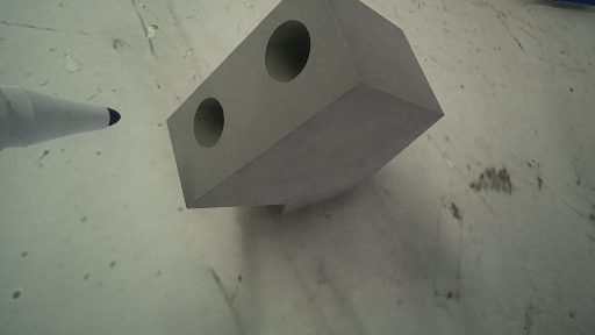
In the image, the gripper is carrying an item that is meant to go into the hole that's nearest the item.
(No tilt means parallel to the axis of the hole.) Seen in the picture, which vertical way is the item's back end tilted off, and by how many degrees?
Down, 7°
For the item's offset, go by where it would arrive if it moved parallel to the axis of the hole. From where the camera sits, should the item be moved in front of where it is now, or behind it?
behind
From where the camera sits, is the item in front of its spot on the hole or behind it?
in front
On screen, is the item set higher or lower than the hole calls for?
lower
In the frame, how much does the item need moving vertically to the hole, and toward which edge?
1.7 mm, toward the top edge
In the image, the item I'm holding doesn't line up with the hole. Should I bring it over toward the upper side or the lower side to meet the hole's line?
upper
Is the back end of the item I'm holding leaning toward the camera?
Yes.
